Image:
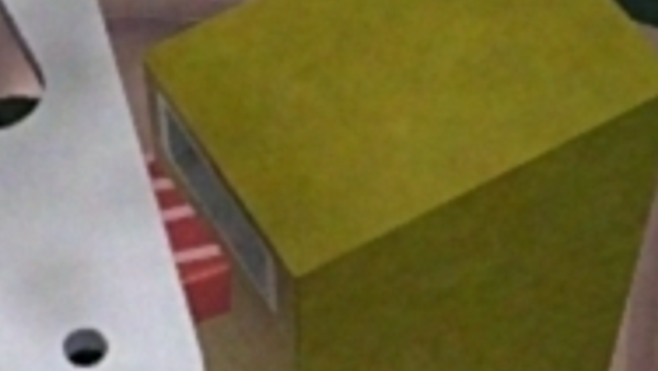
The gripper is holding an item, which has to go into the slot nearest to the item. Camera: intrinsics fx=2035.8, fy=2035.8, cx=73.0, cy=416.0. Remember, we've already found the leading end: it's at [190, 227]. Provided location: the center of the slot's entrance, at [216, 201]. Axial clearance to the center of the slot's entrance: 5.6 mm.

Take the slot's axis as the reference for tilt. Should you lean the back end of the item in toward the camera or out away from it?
away
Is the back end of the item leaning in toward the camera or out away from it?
toward
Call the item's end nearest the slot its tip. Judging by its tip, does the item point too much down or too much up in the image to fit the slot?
down
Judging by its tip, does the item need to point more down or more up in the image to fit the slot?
up
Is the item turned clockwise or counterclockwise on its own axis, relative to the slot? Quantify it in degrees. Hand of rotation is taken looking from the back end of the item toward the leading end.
9 degrees counterclockwise
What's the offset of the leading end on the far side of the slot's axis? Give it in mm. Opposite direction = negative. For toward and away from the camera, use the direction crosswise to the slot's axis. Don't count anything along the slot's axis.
-4.4
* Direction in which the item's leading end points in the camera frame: [0.90, -0.35, 0.24]
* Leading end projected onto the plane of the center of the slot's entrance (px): [228, 208]
